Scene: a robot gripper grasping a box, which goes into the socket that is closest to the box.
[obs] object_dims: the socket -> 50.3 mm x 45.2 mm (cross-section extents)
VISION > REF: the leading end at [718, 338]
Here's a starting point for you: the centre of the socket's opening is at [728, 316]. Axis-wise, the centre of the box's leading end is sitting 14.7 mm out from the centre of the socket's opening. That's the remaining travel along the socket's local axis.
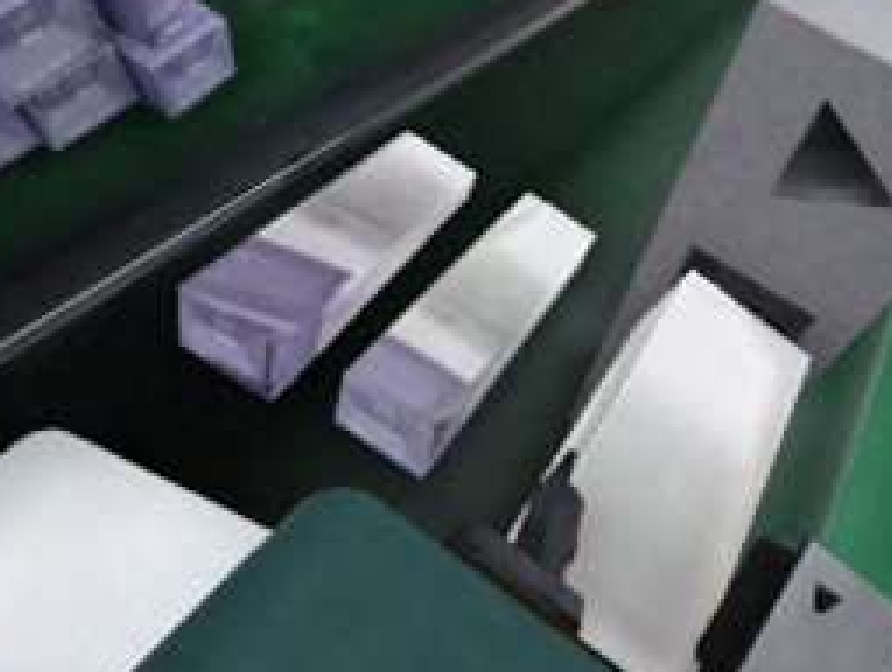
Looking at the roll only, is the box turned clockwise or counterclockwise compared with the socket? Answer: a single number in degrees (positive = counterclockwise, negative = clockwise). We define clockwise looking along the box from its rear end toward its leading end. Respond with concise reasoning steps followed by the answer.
Across its leading end, its midline runs from [662, 297] to [773, 379]
Matched to the socket, that would run from [658, 304] to [780, 374]
So it's rolled about 11° clockwise
So: -11
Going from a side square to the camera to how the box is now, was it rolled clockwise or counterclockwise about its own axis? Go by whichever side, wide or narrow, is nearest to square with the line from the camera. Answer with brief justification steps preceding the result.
Across its leading end, its midline runs from [662, 297] to [773, 379]
Square to the camera, that would run from [656, 307] to [782, 371]
So it's rolled about 16° clockwise
So: clockwise
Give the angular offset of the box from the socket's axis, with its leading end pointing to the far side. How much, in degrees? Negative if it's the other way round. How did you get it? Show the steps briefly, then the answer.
If it were straight, the box would be seen about 51° from end-on
It's seen about 55° from end-on
Its rear end leans 55 - 51 = 4° to the far side, so its leading end points to the near side
So: -4
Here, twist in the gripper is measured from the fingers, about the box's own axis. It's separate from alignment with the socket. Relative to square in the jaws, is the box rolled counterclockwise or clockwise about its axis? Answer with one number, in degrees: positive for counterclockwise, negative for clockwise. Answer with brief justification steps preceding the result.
Across its leading end, its midline runs from [662, 297] to [773, 379]
Square in the fingers, that would run from [664, 296] to [771, 380]
So it's rolled about 3° counterclockwise
So: 3
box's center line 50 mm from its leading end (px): [659, 458]
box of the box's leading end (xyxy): [637, 269, 811, 398]
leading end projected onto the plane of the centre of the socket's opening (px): [732, 311]
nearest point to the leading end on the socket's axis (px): [714, 343]
